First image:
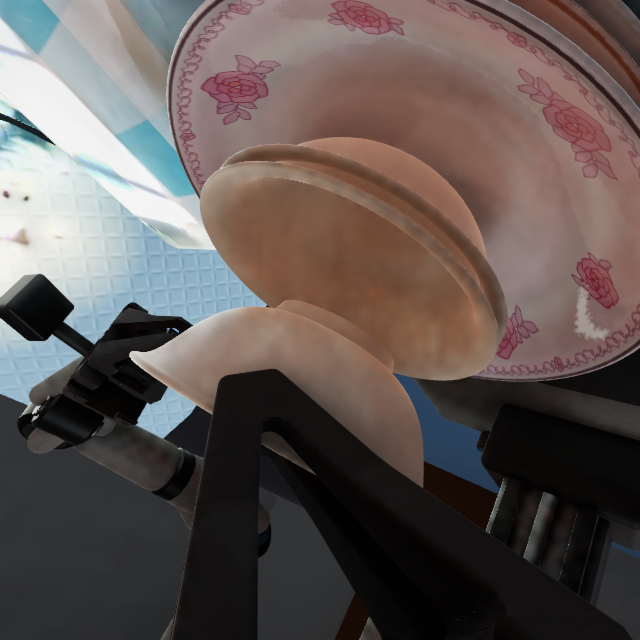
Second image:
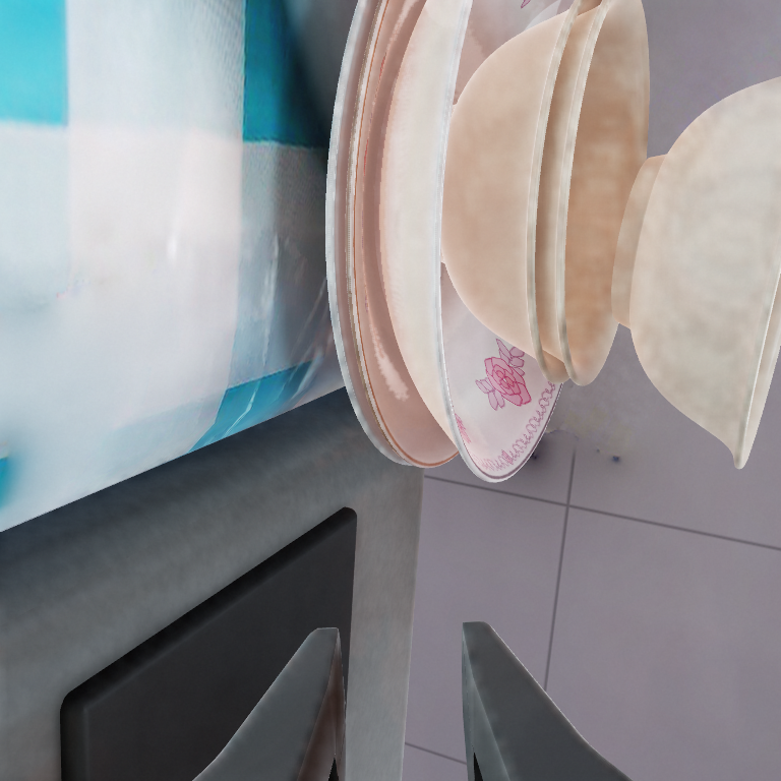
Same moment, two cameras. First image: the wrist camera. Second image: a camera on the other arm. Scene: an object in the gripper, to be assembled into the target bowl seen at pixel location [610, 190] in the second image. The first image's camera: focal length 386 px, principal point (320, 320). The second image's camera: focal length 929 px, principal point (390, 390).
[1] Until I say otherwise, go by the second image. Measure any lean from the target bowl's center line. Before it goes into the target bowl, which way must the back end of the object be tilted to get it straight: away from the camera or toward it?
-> The back end must be tilted 2° away from the camera.
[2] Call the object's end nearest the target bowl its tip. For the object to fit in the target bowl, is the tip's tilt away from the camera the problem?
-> Yes
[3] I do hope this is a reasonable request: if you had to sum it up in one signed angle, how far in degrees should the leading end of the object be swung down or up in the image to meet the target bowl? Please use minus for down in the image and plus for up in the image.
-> -4°
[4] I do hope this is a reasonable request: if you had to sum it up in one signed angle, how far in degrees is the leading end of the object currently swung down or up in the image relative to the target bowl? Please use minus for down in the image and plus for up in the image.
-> +4°
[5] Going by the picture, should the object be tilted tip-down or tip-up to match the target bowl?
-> tip-down
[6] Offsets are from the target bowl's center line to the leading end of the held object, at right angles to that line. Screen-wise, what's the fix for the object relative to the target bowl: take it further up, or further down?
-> Take it further up on the screen.
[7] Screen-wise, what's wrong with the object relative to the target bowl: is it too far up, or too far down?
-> It's too far down on the screen.
